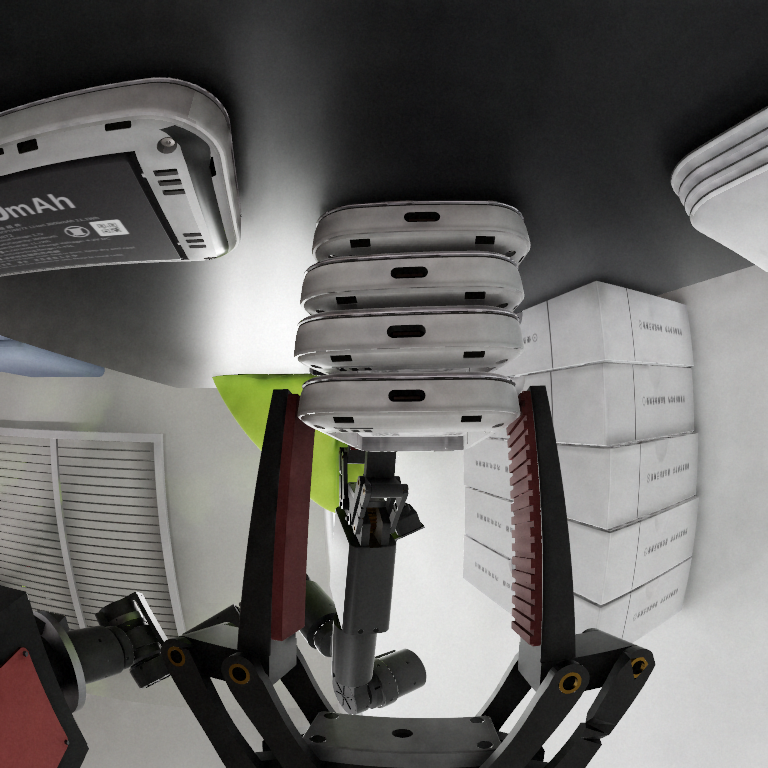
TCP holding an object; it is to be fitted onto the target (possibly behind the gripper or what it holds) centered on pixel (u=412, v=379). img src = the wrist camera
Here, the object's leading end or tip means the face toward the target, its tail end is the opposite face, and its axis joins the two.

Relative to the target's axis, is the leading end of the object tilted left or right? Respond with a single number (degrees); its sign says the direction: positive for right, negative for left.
1
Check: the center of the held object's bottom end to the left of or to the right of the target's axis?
left
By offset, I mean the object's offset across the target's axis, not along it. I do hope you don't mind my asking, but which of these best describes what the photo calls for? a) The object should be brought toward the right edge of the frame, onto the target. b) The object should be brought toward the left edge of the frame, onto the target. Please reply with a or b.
a
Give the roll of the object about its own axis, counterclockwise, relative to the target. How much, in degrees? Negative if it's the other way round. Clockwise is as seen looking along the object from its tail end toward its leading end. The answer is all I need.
0
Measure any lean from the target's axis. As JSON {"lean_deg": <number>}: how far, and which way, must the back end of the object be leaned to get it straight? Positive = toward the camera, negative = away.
{"lean_deg": -10}
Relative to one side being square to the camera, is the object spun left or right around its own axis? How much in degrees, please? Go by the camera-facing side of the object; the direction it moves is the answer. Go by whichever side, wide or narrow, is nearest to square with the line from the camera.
1° left
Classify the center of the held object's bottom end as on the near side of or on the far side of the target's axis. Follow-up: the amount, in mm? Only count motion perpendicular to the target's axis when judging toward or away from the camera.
Unclear from this view: probably between 0 mm and 18 mm to the far side. I'd look again from closer, or from another side.
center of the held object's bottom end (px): (411, 405)
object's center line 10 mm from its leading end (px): (411, 431)
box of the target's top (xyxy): [295, 359, 523, 389]
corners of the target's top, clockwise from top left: (295, 365), (523, 359), (470, 386), (359, 389)
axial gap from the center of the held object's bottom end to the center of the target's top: 10 mm
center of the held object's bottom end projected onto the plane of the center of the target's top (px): (410, 381)
